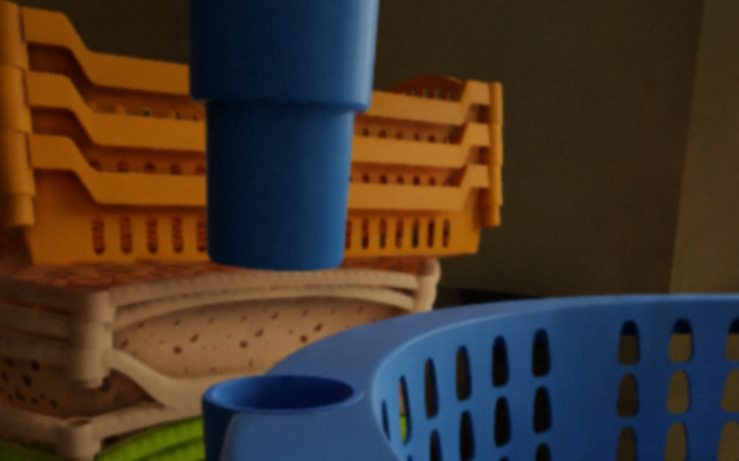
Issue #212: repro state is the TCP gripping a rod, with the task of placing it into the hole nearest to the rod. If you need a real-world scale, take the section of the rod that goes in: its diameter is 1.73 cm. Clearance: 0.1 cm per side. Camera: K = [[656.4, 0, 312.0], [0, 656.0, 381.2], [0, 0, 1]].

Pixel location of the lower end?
[275, 260]
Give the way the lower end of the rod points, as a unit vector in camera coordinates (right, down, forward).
[-0.05, 0.95, 0.31]
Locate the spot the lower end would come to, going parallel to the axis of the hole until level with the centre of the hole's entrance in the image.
[277, 400]
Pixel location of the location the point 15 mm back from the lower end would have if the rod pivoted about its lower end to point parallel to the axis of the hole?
[273, 135]
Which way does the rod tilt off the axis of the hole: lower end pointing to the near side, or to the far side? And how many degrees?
far side, 5°
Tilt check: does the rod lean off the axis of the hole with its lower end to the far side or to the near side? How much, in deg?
far side, 5°
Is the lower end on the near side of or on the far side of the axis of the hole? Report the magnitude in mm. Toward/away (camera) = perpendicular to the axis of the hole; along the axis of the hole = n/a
near side, 5 mm
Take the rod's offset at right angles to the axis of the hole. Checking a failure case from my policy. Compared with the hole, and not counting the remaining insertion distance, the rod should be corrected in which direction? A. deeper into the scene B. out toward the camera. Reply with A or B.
A
